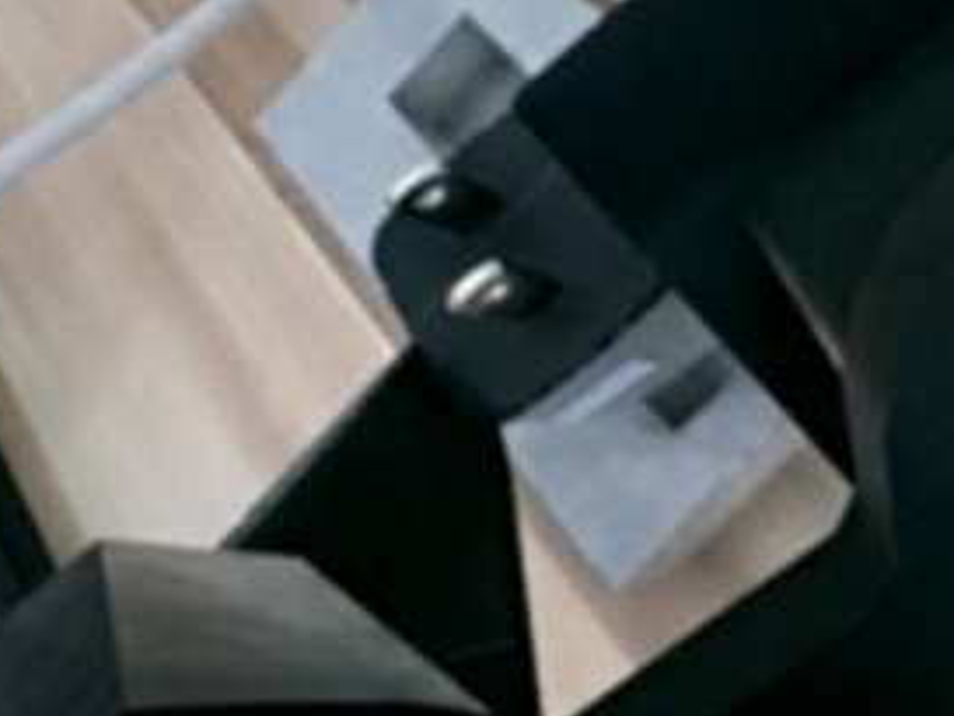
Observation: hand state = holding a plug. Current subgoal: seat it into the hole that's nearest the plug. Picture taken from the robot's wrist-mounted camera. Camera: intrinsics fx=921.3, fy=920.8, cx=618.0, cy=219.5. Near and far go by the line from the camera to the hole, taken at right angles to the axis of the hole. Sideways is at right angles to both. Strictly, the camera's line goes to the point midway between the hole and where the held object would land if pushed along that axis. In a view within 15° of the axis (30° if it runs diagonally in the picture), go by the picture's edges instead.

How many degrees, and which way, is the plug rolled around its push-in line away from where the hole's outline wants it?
8° clockwise.

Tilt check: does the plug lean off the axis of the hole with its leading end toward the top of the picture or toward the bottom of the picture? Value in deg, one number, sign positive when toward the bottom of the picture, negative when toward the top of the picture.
-2

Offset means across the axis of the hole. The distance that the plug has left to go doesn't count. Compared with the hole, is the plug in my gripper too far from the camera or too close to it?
It's too far from the camera.

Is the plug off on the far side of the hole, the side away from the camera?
Yes

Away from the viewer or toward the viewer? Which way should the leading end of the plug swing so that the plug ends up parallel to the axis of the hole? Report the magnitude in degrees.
Toward, 3 degrees
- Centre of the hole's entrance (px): (662, 306)
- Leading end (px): (621, 292)
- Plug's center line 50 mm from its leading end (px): (458, 240)
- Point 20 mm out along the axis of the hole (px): (619, 286)
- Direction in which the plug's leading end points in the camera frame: [0.33, 0.18, 0.93]
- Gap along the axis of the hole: 13.0 mm
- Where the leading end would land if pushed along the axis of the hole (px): (650, 304)
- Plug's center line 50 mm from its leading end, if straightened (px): (447, 216)
